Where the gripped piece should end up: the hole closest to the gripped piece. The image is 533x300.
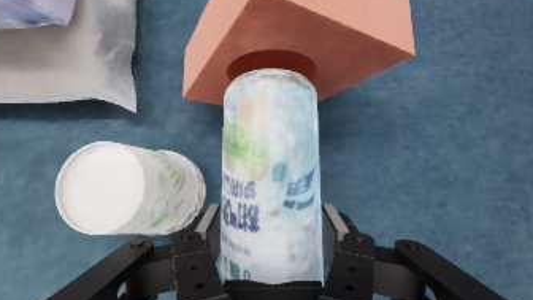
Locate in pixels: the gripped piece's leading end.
(270,87)

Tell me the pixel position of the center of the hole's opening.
(271,74)

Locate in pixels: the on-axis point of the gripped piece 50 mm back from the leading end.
(270,169)

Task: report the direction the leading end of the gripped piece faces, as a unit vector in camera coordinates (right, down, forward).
[0.00, -0.99, 0.17]

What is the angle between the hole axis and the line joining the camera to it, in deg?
63°

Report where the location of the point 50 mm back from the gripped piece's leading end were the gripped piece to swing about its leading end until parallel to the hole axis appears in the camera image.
(270,169)

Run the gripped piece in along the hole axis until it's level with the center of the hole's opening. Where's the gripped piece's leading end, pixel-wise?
(270,68)

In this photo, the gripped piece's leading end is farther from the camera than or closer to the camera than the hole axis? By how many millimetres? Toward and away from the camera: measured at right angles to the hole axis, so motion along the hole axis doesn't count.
Closer, 9 mm

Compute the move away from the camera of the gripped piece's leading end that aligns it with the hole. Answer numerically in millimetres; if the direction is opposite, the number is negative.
9

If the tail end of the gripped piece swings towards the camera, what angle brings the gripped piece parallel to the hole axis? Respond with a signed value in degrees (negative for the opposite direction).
0
